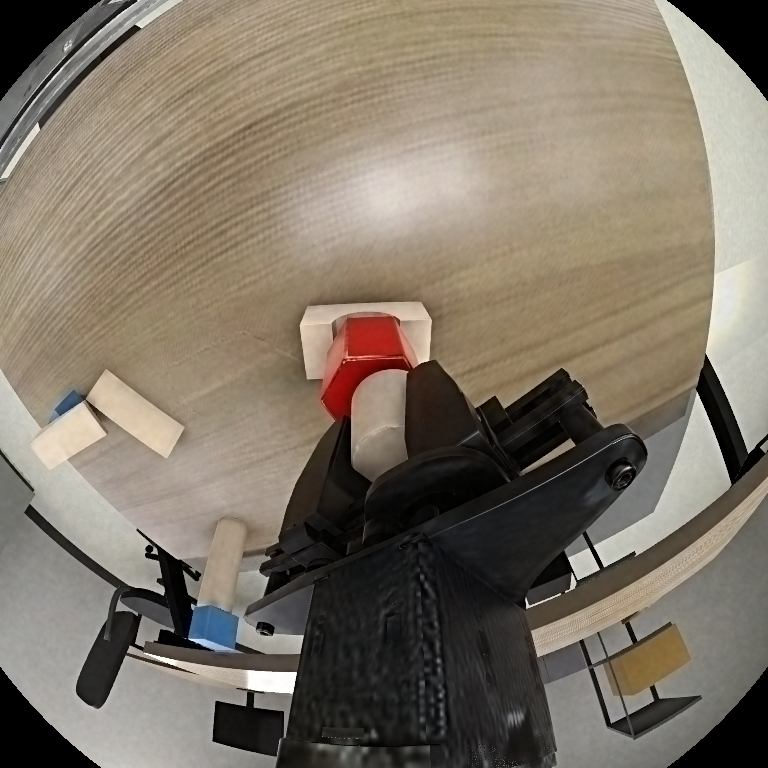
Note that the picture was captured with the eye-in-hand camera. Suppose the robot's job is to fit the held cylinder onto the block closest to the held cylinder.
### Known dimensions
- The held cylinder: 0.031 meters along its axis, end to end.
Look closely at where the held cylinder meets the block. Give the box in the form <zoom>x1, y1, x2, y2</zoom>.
<zoom>310, 280, 580, 550</zoom>
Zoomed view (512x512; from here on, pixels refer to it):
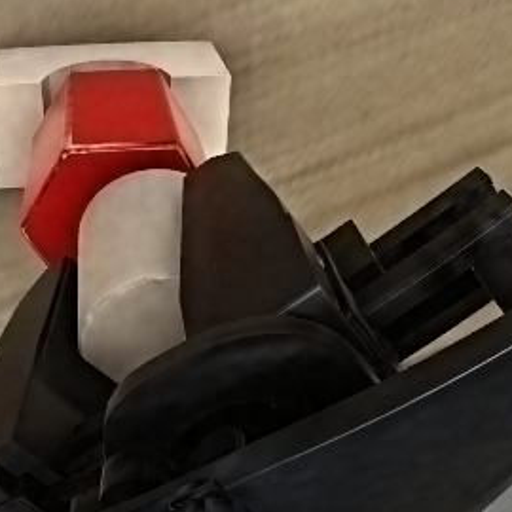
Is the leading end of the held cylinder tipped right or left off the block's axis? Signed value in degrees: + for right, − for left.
0
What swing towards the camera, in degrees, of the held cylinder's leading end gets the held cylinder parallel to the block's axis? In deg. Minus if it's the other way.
0
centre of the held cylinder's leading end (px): [154, 233]
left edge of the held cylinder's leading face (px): [79, 242]
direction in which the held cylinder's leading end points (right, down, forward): [-0.07, -0.52, 0.85]
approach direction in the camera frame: [-0.08, -0.53, 0.85]
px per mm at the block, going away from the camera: 4.1
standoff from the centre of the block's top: 2.9 mm
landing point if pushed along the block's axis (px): [152, 224]
